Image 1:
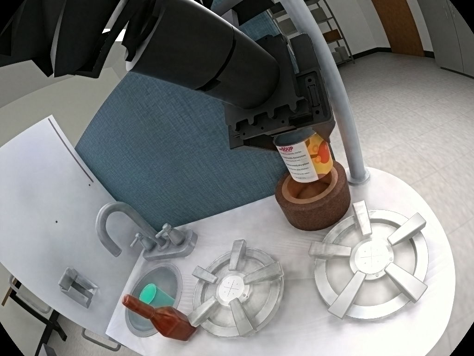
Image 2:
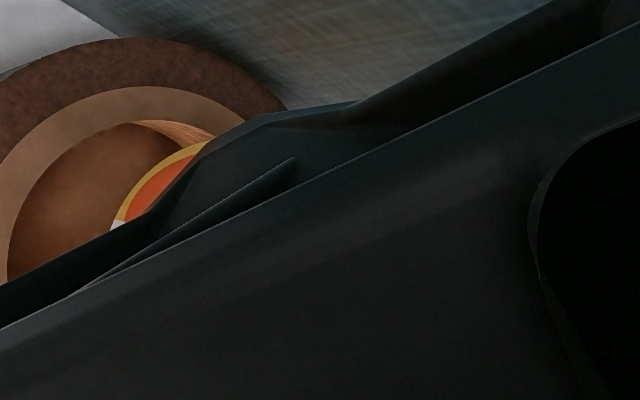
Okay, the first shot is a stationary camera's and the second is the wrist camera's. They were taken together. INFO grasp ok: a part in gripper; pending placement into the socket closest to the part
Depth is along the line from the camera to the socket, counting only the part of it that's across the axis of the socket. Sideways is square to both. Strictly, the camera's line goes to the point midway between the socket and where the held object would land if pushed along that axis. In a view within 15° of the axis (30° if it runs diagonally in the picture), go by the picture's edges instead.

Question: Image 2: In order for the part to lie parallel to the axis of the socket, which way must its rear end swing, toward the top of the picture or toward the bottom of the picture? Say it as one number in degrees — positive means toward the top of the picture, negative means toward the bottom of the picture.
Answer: -1

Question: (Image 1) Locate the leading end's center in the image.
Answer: (311, 167)

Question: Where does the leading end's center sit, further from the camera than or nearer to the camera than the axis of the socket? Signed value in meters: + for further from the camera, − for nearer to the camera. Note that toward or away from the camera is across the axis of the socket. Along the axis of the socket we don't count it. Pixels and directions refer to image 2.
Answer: 0.0103

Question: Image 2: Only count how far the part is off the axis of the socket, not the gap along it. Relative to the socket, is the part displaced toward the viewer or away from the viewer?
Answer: Away from the viewer

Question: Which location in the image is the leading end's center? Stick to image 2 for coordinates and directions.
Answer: (230, 268)

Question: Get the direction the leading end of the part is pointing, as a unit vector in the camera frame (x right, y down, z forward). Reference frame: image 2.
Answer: [-0.58, -0.07, 0.81]

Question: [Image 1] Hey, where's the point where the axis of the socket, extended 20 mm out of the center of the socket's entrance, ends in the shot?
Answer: (304, 169)

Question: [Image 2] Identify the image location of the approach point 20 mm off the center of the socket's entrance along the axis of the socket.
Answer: (192, 274)

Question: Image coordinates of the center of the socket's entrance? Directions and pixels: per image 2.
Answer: (158, 259)

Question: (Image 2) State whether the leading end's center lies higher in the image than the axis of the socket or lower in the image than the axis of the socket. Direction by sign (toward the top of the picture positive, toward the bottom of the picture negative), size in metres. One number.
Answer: 0.0045

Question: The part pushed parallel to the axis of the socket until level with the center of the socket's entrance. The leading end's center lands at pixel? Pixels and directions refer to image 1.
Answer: (315, 176)

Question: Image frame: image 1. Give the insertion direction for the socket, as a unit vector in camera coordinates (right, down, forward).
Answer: [0.50, 0.74, 0.45]

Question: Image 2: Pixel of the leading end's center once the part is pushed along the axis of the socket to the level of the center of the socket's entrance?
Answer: (201, 256)

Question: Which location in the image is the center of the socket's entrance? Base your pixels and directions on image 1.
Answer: (309, 181)

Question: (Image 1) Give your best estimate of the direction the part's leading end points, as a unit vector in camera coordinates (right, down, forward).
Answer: [0.50, 0.75, 0.43]

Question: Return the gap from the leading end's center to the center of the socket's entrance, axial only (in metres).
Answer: 0.0156 m

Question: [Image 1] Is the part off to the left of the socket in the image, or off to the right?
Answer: It's off to the right.
